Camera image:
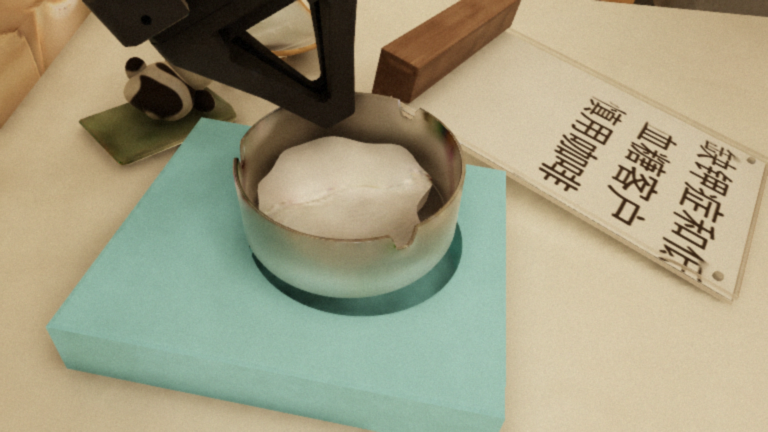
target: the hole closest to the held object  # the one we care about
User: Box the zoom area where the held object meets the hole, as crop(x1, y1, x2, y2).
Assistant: crop(150, 42, 540, 432)
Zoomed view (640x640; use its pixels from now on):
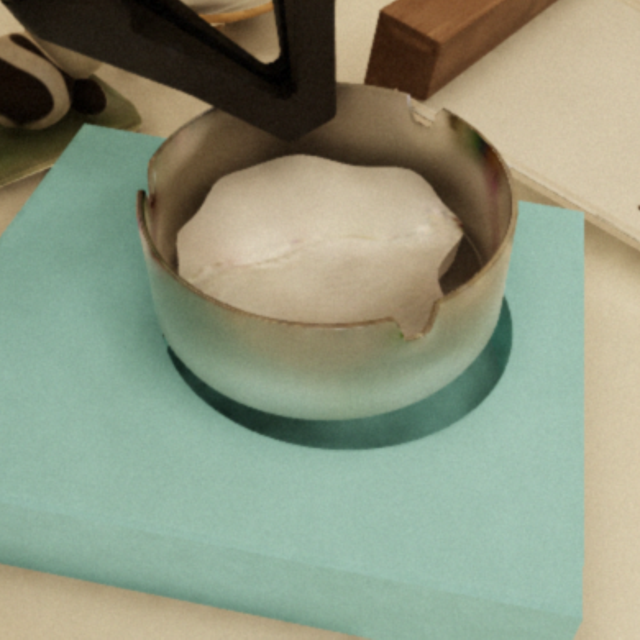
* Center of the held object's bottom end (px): (329, 285)
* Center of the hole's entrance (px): (339, 308)
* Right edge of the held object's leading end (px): (498, 292)
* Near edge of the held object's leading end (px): (317, 423)
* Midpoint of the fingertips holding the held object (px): (308, 120)
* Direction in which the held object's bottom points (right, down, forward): [-0.04, 0.70, 0.72]
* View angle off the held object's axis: 44 degrees
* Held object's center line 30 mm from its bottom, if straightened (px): (338, 184)
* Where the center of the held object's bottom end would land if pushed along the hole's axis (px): (328, 300)
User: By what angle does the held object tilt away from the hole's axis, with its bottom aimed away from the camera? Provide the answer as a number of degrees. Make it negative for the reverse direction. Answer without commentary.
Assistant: 3
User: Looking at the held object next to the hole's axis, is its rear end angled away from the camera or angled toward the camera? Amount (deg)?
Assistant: Toward, 3 degrees
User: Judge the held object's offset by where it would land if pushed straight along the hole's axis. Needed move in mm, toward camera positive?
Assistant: 2.6 mm
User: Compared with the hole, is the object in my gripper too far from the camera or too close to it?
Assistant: It's too far from the camera.
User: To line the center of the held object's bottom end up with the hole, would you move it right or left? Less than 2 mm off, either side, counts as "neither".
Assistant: Right
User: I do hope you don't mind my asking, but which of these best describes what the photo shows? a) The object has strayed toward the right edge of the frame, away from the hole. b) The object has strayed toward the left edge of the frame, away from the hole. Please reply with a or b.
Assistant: b
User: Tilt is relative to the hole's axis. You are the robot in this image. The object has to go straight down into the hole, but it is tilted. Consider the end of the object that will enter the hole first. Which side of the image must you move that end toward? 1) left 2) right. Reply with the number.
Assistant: 1
